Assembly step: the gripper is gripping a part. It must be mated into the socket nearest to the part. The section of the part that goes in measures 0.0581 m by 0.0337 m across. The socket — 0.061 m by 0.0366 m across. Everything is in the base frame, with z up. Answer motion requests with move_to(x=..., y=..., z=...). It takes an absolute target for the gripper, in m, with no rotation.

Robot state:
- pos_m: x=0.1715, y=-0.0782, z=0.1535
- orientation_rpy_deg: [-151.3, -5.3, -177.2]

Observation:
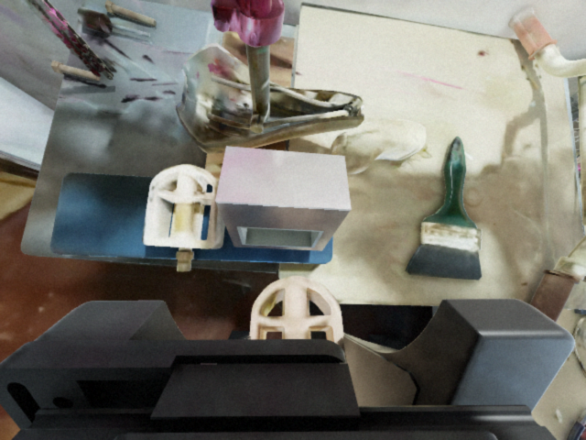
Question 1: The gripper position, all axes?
x=0.1715, y=-0.0782, z=0.1535
